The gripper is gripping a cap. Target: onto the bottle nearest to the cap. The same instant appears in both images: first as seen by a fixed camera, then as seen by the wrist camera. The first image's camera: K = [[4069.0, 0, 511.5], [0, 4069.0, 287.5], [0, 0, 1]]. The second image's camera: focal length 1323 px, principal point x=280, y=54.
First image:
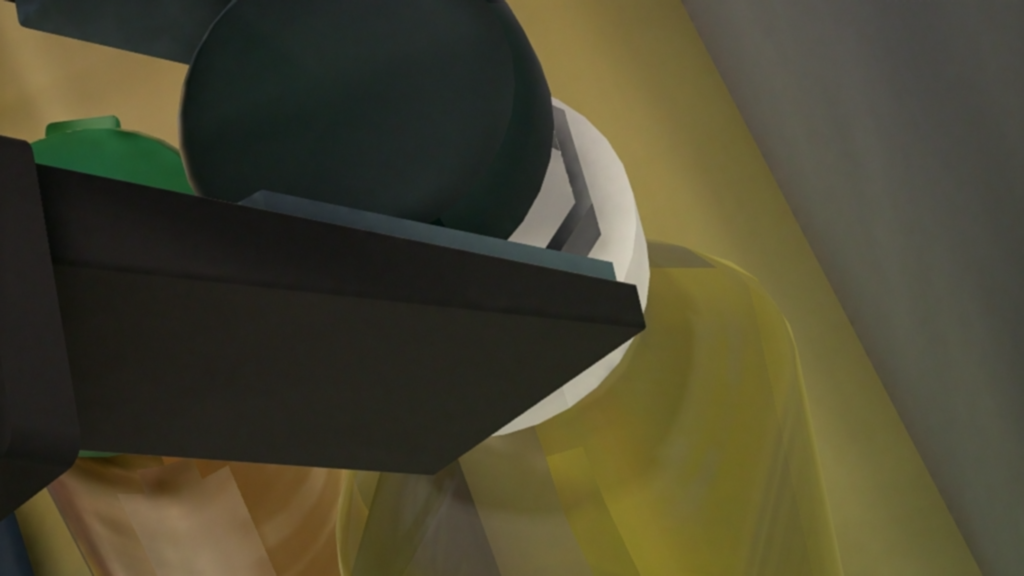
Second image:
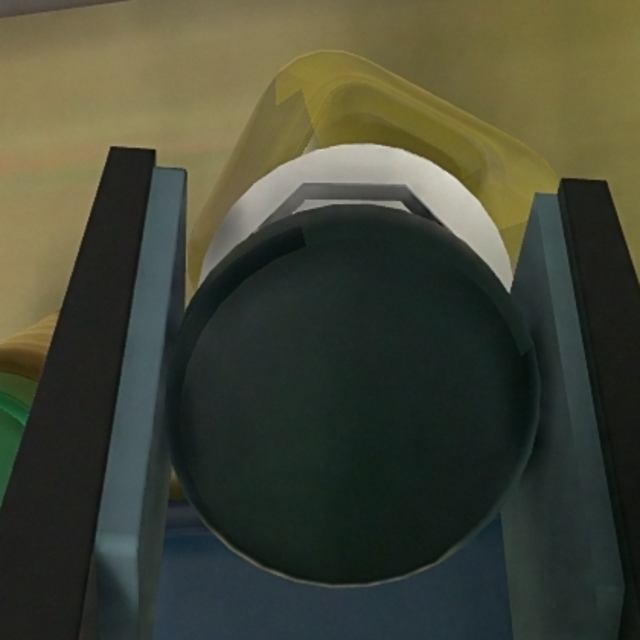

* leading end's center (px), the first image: x=375, y=140
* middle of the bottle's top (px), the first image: x=444, y=196
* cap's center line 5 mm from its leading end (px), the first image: x=361, y=115
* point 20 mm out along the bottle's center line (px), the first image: x=403, y=75
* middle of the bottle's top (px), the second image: x=352, y=314
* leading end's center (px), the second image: x=347, y=380
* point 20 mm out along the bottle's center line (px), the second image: x=344, y=348
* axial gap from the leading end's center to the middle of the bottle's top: 12 mm
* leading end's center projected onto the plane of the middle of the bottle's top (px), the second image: x=351, y=357
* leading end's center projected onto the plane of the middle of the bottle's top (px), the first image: x=399, y=208
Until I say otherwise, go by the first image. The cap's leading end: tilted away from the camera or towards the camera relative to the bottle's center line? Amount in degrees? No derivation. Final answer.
away, 5°
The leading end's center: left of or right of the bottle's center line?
left
